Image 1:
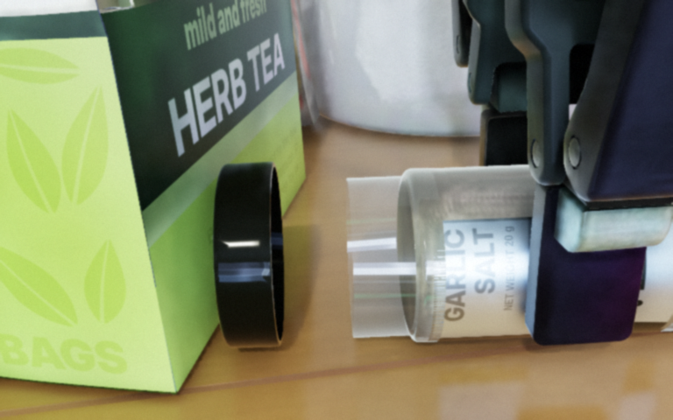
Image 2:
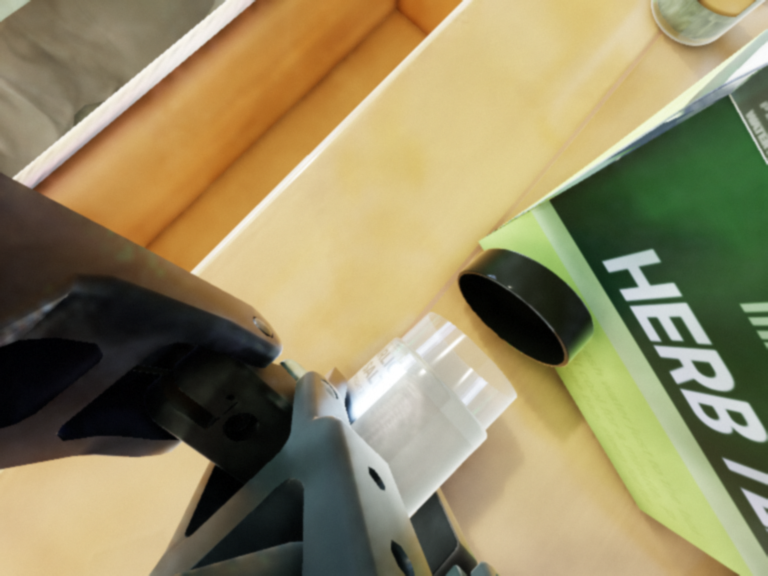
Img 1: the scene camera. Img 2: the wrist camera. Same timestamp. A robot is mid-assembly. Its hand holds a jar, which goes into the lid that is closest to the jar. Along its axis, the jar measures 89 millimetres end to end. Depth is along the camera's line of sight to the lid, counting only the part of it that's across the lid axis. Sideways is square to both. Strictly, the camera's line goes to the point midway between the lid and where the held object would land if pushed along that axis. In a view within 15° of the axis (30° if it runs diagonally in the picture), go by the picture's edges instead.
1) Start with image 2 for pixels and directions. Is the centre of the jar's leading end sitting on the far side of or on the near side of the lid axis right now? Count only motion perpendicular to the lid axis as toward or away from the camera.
far side

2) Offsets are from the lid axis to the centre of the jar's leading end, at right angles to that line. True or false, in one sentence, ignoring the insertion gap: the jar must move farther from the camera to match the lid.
False, it must not move farther from the camera.

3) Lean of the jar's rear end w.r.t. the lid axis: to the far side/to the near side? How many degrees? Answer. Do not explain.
0°

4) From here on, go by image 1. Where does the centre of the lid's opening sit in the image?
[278, 253]

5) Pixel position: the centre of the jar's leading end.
[349, 257]

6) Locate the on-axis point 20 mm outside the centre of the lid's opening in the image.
[358, 250]

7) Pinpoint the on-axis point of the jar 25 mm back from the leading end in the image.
[449, 253]

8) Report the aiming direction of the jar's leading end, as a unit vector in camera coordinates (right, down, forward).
[-1.00, 0.04, -0.01]

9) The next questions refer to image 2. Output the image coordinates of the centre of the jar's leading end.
[468, 353]

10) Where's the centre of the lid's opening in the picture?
[504, 318]

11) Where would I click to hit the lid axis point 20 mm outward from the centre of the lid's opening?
[465, 358]

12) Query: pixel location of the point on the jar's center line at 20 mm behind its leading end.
[427, 393]

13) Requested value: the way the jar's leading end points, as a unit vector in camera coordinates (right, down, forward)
[0.74, -0.66, 0.12]

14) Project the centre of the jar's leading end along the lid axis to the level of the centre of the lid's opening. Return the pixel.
[502, 319]

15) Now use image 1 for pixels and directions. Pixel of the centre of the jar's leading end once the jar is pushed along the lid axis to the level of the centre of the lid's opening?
[278, 260]

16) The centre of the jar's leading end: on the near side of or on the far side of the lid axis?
far side
